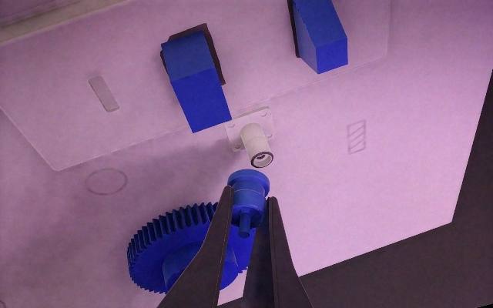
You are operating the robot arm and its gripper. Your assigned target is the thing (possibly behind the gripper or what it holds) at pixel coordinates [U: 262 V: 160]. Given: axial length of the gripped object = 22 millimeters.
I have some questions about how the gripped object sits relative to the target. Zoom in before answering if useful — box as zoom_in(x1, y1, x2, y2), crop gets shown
zoom_in(200, 140, 320, 260)
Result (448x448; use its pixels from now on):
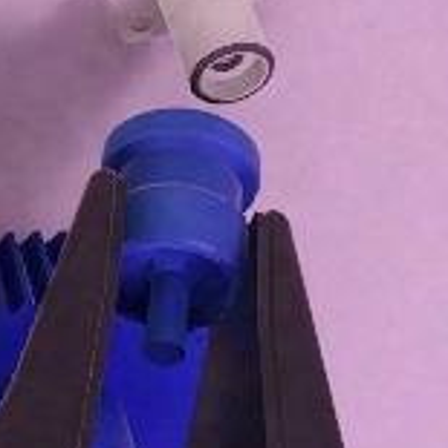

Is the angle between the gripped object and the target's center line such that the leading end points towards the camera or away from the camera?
Away

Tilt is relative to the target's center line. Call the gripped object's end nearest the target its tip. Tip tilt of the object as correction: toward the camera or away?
As correction, the tip should be tilted 8° toward the camera.

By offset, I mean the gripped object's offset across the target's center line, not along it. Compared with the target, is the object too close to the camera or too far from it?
Too far

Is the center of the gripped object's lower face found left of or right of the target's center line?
Left

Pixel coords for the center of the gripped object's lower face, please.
[181, 156]

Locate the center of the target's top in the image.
[233, 77]

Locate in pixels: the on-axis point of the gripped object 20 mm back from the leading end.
[165, 333]

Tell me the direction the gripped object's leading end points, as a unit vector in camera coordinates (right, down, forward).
[0.07, -0.72, 0.69]

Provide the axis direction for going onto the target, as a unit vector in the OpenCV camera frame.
[-0.27, -0.73, 0.63]

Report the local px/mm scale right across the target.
10.6

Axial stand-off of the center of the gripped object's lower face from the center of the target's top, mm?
5.4 mm

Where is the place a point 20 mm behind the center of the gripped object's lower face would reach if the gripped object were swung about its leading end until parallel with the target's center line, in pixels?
[245, 333]
